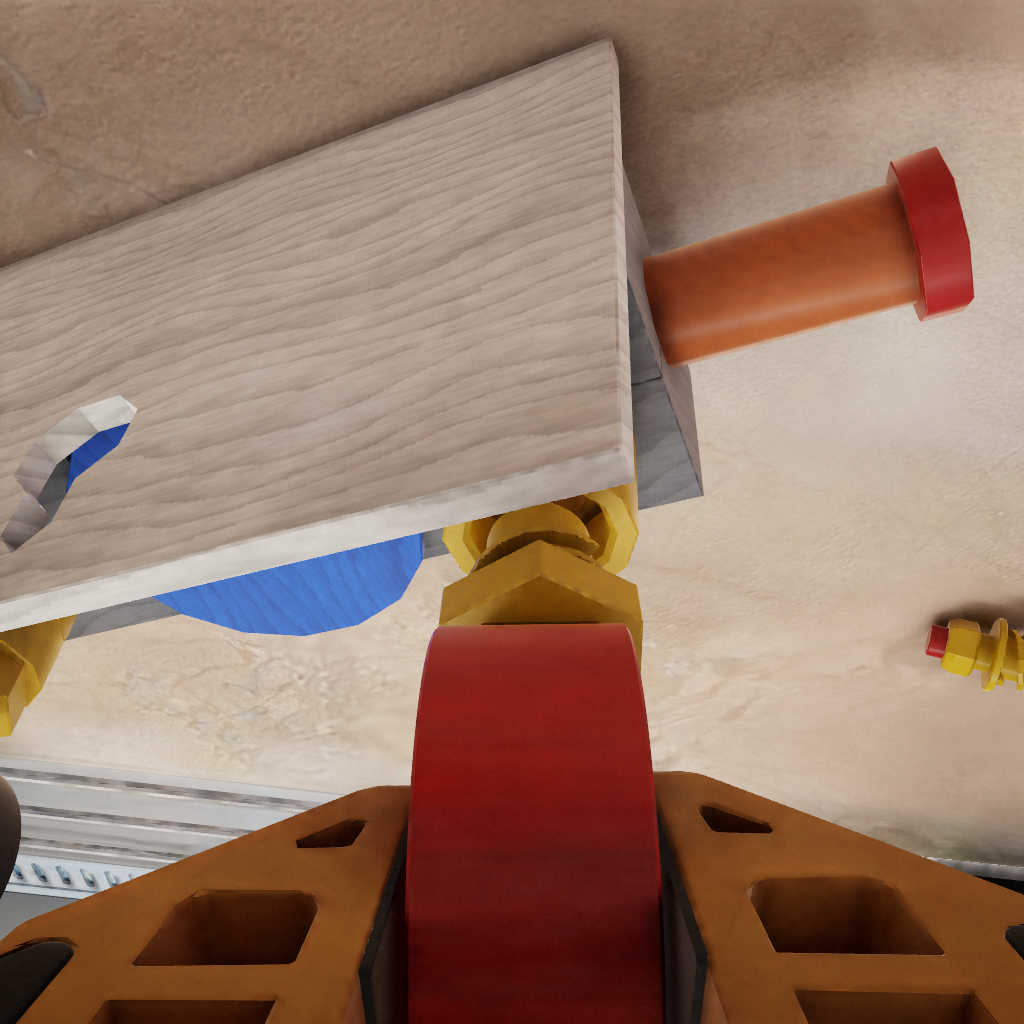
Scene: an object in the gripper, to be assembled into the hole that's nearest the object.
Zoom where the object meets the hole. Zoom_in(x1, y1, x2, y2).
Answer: zoom_in(270, 350, 850, 930)
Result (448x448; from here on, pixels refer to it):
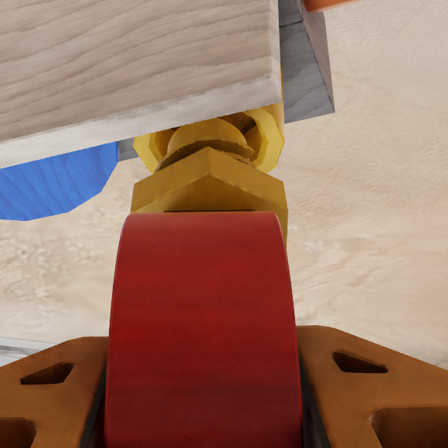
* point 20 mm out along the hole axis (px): (203, 226)
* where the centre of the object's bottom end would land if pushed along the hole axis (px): (208, 131)
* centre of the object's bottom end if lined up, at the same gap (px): (207, 160)
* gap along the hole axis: 4 mm
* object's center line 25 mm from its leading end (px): (209, 230)
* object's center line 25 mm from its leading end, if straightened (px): (201, 256)
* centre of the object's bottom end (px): (207, 146)

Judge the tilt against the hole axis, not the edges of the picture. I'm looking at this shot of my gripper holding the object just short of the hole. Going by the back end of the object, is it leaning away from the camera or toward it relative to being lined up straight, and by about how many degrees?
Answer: Toward the camera, 14°

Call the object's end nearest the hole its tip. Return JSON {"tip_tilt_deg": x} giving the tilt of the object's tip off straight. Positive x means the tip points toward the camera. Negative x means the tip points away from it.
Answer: {"tip_tilt_deg": -14}
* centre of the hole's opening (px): (207, 144)

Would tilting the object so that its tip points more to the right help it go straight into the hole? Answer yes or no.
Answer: yes
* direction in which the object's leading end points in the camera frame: [0.01, -0.51, 0.86]

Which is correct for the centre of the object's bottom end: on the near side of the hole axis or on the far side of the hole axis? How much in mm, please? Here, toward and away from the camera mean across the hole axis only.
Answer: near side, 4 mm

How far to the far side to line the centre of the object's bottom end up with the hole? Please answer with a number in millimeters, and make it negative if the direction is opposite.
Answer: 4
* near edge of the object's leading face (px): (209, 113)
